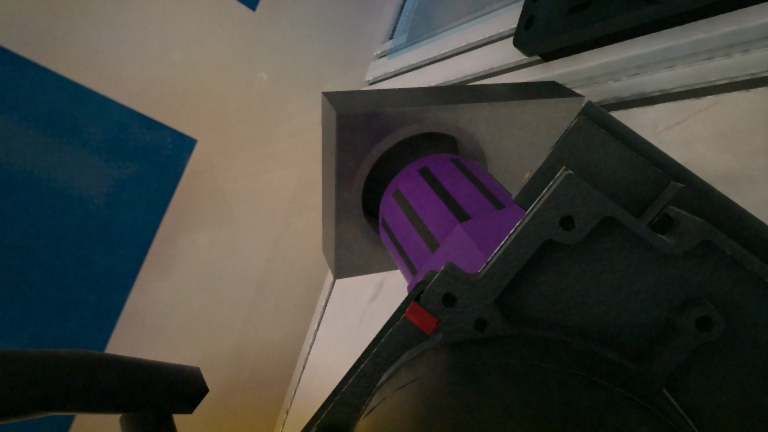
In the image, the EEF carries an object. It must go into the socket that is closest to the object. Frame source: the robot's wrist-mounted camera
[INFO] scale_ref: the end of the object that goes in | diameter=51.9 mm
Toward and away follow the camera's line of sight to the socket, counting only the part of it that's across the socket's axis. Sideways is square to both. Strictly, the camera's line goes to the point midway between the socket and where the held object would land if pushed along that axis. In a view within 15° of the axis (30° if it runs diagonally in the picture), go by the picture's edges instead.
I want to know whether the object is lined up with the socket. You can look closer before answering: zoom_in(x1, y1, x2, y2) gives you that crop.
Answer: zoom_in(320, 100, 520, 300)
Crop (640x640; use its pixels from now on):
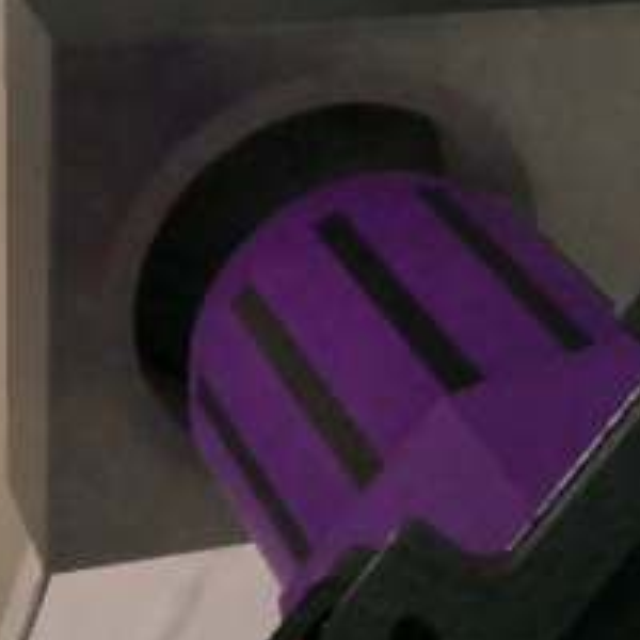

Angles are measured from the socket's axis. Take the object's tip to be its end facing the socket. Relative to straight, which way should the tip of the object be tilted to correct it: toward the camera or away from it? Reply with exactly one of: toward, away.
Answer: away

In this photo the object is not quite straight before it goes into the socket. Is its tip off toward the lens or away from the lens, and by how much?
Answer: Toward the lens, 4°

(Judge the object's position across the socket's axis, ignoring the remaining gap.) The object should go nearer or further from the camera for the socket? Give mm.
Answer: Nearer, 4 mm.

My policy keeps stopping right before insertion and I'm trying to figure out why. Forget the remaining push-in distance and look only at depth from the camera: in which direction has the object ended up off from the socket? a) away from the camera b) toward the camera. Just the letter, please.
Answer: a
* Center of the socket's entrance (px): (326, 292)
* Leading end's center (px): (352, 327)
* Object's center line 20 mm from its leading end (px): (419, 411)
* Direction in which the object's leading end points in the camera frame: [-0.35, -0.54, 0.77]
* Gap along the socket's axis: 4 mm
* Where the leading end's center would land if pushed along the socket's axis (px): (341, 313)
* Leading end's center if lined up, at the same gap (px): (337, 305)
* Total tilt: 4°
